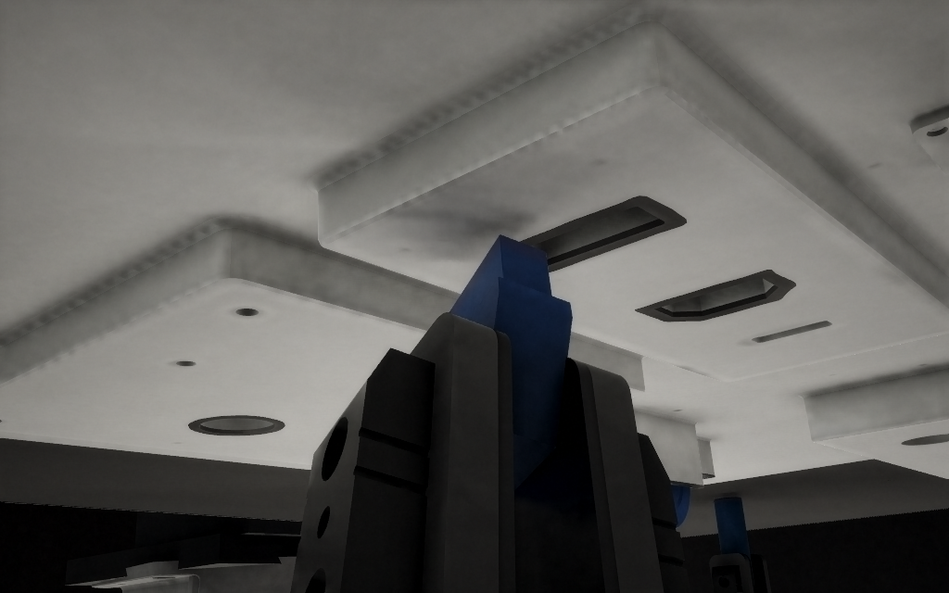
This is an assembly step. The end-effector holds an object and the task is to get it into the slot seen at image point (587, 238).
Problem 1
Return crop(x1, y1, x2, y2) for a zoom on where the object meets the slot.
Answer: crop(260, 50, 750, 540)
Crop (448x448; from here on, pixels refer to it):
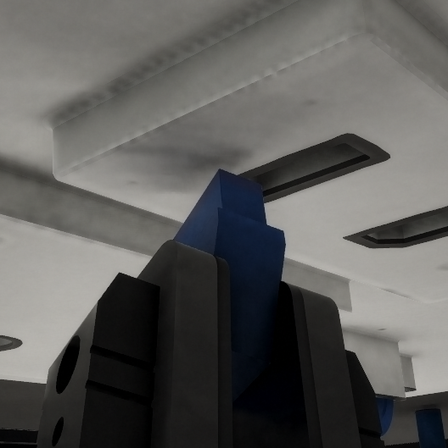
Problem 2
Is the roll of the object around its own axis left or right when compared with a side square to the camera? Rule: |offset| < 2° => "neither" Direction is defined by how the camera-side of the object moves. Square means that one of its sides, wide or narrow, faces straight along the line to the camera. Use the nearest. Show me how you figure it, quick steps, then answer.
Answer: Across its leading end, its midline runs from [188, 215] to [229, 229]
Square to the camera, that would run from [186, 223] to [232, 221]
So it's rolled about 29° right
Answer: right
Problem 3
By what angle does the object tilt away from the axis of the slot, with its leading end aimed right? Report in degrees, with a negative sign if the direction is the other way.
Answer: -1
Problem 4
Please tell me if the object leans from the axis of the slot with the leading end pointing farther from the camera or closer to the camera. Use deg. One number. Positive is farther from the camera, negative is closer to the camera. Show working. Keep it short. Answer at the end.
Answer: If it were straight, the object would be seen about 70° from end-on
It's seen about 43° from end-on
Its tail end leans 70 - 43 = 27° closer to the camera, so its leading end points farther from the camera
Answer: +27
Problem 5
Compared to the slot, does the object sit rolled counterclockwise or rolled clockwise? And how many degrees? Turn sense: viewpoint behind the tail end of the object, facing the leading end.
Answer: counterclockwise, 22°
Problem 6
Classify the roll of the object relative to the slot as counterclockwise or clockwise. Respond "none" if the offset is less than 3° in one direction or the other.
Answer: counterclockwise
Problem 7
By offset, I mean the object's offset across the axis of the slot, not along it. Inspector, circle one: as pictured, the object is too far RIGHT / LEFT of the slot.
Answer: Left
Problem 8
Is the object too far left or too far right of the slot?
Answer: left
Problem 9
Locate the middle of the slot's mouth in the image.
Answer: [299, 172]
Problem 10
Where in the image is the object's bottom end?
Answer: [209, 222]
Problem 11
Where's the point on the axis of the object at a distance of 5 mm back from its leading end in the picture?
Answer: [210, 247]
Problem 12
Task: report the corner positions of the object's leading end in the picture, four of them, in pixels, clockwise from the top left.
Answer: [219, 167], [262, 183], [200, 270], [160, 258]
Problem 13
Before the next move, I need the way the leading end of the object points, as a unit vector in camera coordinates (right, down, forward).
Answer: [-0.02, -0.68, 0.73]
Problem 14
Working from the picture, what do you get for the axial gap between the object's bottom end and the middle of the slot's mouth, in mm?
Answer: 6.6 mm
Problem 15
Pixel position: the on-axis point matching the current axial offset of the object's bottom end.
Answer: [304, 215]
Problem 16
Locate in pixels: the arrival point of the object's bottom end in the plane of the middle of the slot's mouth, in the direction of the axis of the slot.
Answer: [206, 179]
